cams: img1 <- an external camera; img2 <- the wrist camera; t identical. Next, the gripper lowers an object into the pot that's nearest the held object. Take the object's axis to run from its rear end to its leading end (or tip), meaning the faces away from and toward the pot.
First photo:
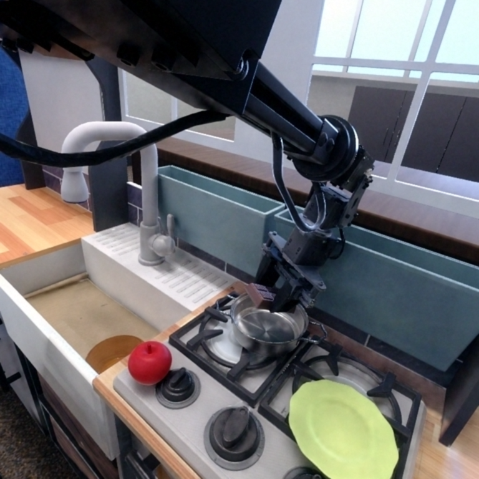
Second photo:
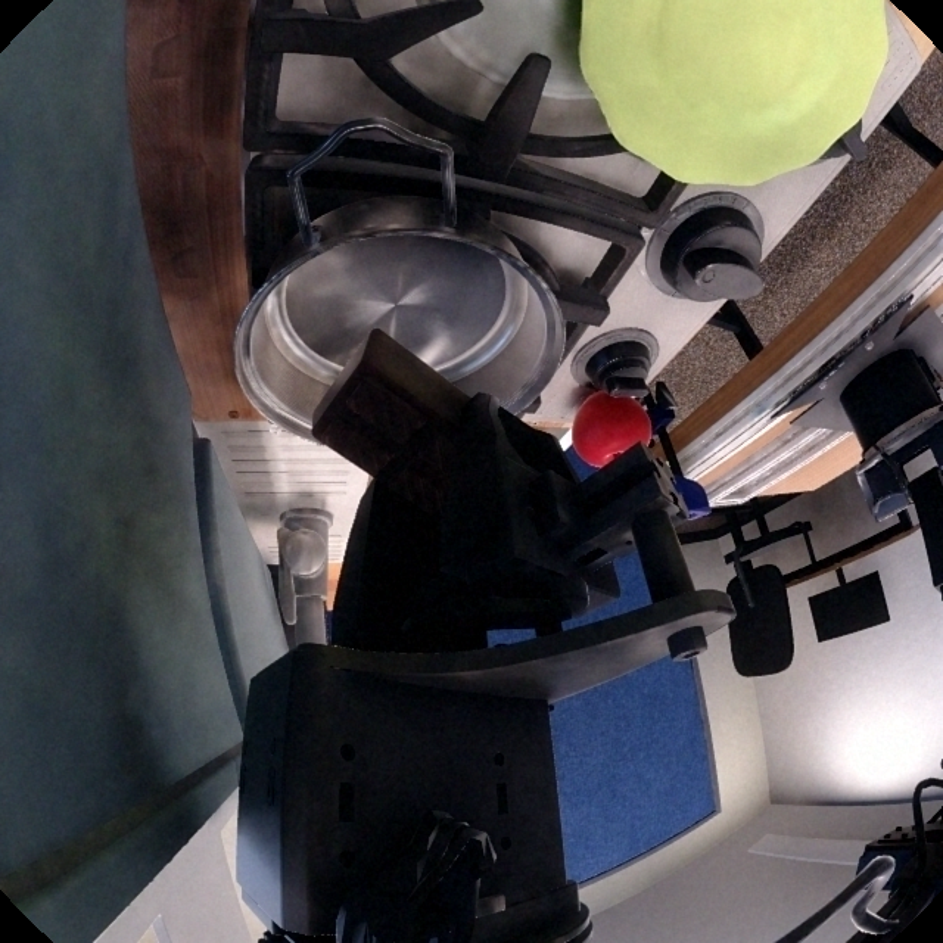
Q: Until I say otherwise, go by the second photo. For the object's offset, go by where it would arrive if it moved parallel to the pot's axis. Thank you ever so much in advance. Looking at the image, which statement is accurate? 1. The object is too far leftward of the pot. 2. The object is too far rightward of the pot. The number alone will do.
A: 2
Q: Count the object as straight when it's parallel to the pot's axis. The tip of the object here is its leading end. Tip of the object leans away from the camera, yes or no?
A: Yes
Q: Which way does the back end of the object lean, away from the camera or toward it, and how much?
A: Toward the camera, 24 degrees.
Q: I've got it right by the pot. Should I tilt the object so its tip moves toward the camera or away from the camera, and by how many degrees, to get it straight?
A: Tip toward the camera, 24°
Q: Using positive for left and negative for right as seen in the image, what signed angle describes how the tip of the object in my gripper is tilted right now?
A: -15°
